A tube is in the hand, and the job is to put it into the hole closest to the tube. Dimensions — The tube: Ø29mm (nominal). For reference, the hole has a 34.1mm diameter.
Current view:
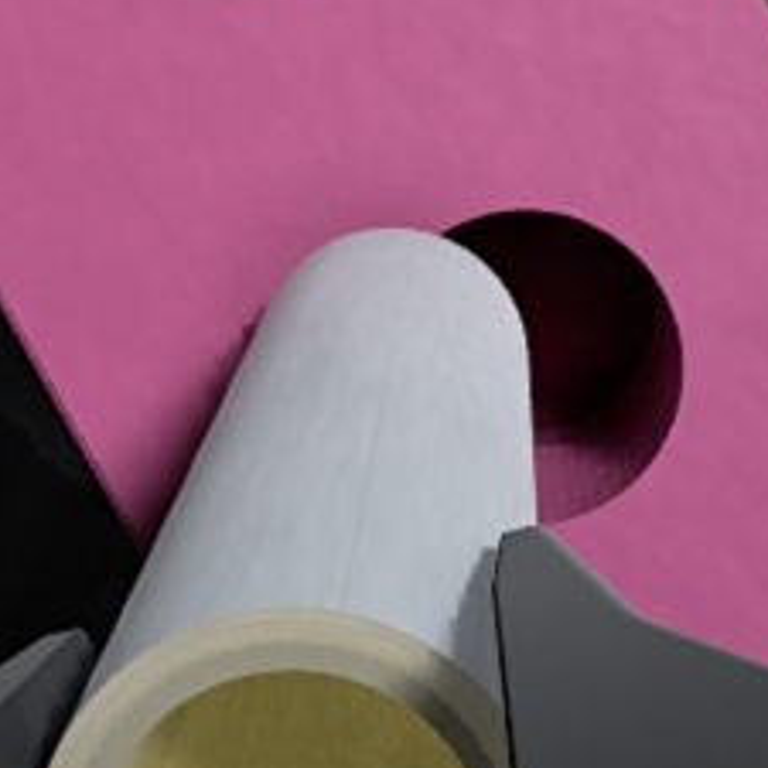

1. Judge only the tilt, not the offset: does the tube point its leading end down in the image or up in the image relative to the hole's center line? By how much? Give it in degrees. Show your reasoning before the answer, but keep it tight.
Leading end at [391, 363]
50 mm back along its center line: [361, 514]
If it were straight, that would be at [362, 505]
The difference has a component of 9.6 px down in the image
At about 11.98 px/mm, that's 9.6 / 11.98 = 0.8 mm
Its rear end leans asin(0.8 / 50) = 1° that way, so its leading end points up in the image
Answer: up, 1°

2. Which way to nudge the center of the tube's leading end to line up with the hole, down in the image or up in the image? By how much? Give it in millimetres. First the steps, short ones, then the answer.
Leading end at [391, 363], hole at [525, 367]
Gap along the axis ≈ 1.2 mm
Pushed straight in, it lands at [392, 360]
Its miss has a component of 6.9 px up in the image
Scale that way ≈ 9.3 px/mm
Offset = 6.9 / 9.3 = 0.7 mm
Answer: down, 0.7 mm
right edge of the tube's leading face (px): [527, 363]
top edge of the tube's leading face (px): [391, 228]
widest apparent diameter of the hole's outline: 317 px
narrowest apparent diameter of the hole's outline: 314 px
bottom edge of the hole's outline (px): [525, 526]
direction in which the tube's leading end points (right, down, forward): [0.00, -0.02, 1.00]
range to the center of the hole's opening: 23.4 cm
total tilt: 1°
